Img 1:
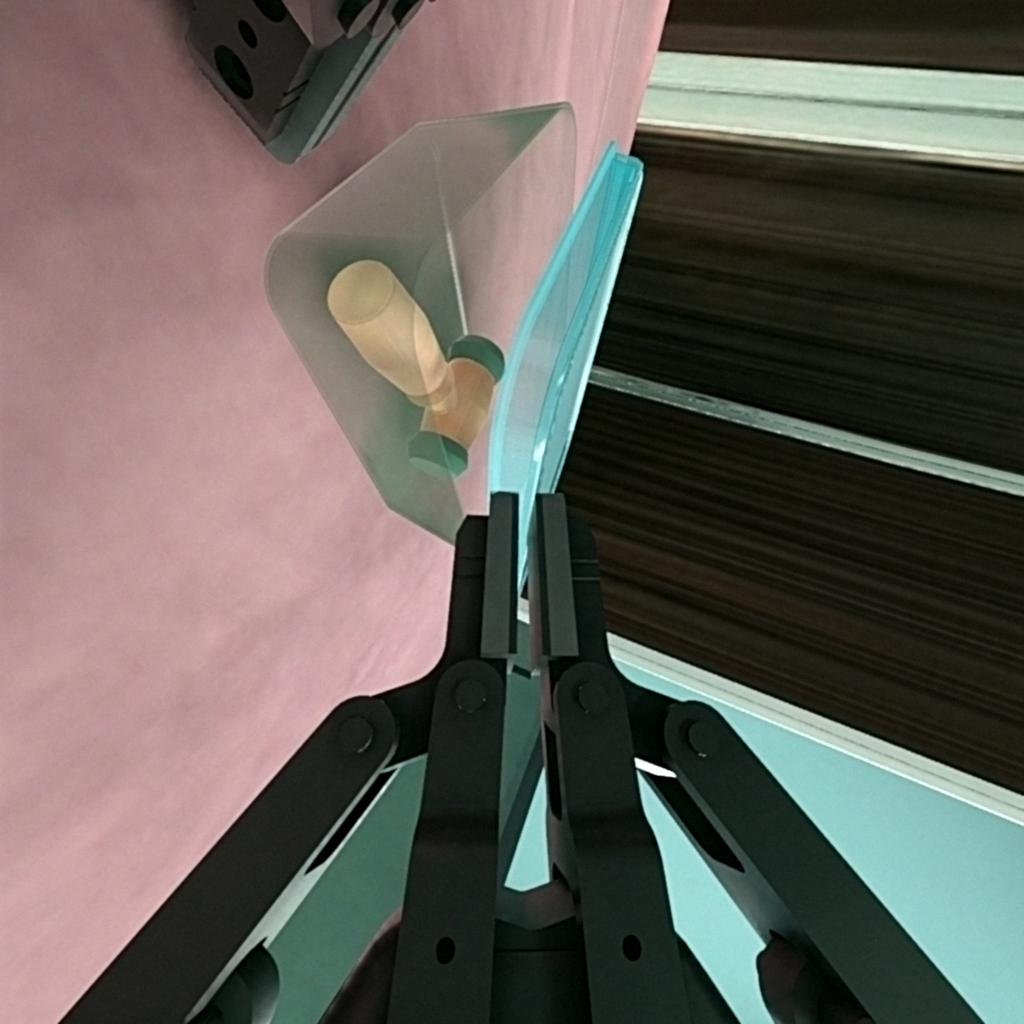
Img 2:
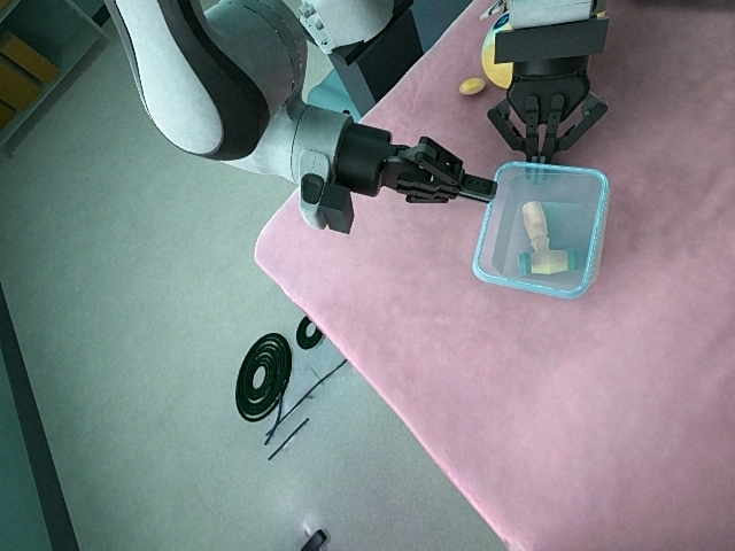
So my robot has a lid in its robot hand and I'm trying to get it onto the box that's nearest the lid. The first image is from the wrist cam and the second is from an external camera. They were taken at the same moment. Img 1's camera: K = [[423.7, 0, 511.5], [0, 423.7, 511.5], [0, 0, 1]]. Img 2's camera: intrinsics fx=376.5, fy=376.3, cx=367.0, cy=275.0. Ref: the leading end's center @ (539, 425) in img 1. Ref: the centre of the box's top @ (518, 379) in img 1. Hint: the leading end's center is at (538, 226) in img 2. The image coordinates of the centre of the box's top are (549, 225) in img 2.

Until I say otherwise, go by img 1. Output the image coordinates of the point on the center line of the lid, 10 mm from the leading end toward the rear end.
(565, 432)
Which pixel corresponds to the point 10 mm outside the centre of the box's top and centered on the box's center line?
(543, 386)
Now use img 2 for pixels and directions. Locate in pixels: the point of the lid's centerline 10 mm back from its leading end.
(539, 223)
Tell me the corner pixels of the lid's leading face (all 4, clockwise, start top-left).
(498, 161), (611, 172), (584, 303), (468, 278)
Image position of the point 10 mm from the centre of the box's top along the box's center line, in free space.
(550, 221)
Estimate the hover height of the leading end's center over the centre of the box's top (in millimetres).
12
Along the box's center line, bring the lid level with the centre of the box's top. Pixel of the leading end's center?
(538, 232)
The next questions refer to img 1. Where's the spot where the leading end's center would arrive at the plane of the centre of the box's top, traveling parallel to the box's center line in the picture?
(508, 416)
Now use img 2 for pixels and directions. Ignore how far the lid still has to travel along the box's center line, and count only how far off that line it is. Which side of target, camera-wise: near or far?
Near.
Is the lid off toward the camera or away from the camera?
toward the camera
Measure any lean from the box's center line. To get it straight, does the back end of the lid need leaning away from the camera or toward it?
Away from the camera
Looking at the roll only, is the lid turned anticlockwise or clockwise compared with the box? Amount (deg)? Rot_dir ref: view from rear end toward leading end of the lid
2° clockwise
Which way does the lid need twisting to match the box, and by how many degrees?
Counterclockwise, 2°
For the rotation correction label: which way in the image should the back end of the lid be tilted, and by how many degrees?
Left, 5°
